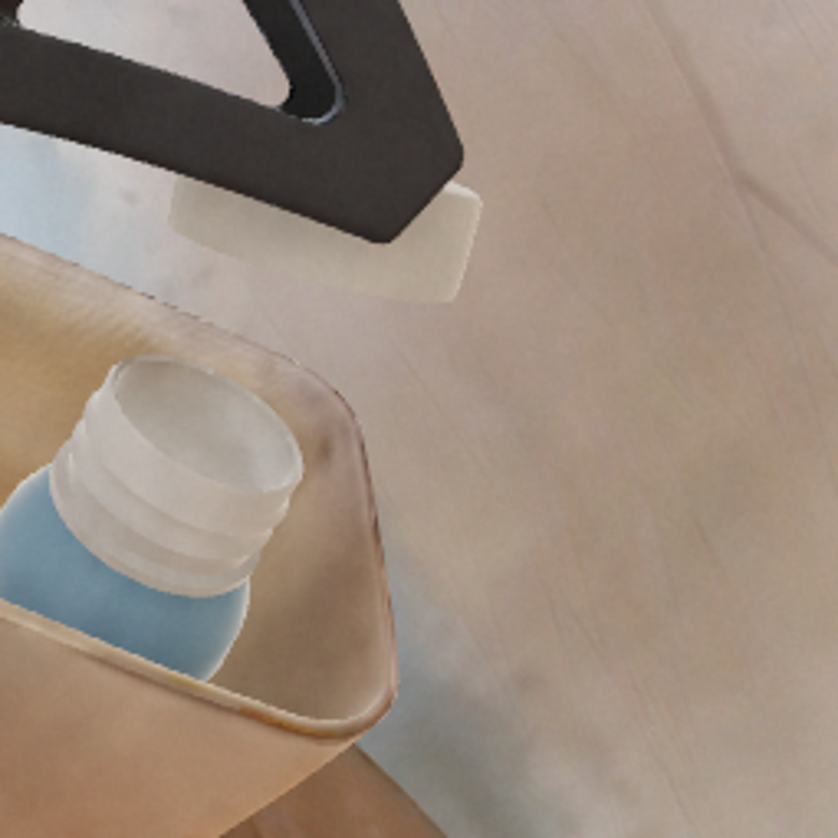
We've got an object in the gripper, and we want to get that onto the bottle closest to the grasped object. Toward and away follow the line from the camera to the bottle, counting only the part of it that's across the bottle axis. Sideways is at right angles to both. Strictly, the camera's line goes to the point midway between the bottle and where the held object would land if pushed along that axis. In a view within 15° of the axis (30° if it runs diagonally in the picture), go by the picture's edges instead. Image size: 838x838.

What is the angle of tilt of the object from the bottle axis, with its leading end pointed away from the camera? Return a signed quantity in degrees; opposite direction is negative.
-6
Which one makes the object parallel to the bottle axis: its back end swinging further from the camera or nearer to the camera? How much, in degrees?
6° nearer
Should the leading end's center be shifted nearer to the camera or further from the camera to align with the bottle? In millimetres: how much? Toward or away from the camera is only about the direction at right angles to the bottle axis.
5.7 mm further
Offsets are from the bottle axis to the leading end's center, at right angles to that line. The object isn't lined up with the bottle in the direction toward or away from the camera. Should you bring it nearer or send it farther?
Farther
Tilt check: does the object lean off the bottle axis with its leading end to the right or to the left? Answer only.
Right
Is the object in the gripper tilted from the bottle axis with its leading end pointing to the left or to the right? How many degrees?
15° right
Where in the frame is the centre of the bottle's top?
[209, 417]
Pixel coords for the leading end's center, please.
[311, 251]
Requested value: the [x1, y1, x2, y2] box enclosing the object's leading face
[165, 212, 455, 303]
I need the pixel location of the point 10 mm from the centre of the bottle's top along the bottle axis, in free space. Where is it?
[237, 367]
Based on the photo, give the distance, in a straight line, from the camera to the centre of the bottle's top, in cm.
14.2 cm
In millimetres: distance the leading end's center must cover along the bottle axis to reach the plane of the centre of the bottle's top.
33.3 mm
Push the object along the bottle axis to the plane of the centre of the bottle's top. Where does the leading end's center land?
[207, 437]
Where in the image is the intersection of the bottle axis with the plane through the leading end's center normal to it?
[309, 238]
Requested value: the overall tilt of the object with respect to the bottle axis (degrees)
16
